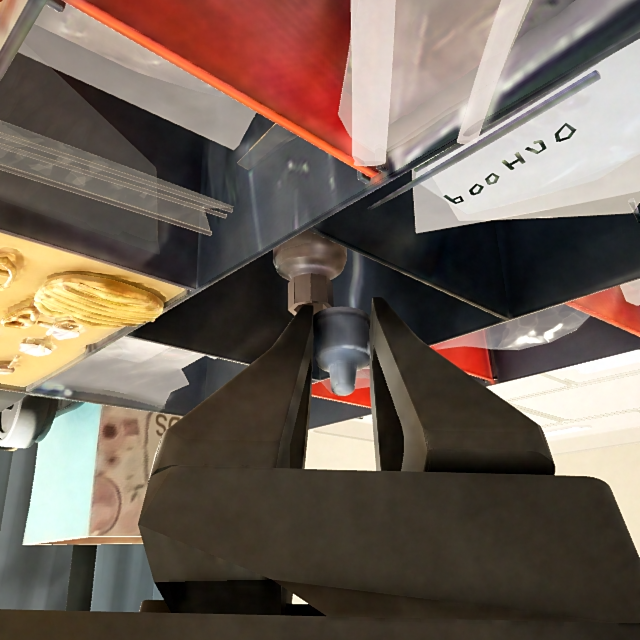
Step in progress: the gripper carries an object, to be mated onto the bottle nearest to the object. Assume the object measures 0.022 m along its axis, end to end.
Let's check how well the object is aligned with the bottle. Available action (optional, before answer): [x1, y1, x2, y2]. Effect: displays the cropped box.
[270, 250, 430, 410]
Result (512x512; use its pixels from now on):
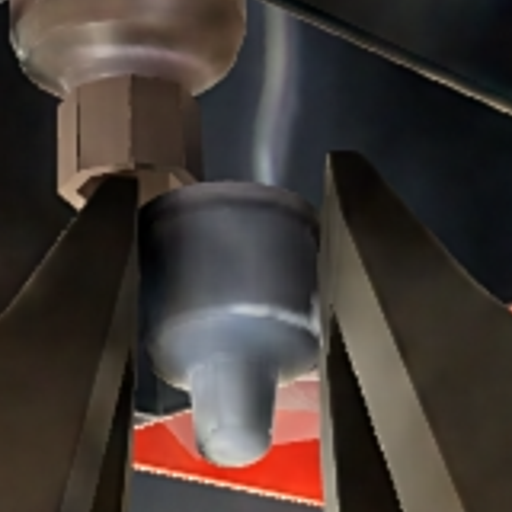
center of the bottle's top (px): [131, 190]
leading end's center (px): [225, 227]
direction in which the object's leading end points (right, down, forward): [-0.01, -0.86, 0.50]
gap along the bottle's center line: 3 mm
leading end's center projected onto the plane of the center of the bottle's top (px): [224, 193]
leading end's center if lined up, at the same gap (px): [132, 224]
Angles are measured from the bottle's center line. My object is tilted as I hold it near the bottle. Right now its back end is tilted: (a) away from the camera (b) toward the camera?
b
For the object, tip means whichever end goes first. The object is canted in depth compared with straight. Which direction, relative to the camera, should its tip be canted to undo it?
Toward the camera
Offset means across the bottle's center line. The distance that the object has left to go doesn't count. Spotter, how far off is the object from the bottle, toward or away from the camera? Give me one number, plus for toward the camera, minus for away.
-1 mm
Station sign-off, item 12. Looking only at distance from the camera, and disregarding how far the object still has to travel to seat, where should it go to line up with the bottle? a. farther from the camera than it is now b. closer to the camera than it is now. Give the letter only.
b
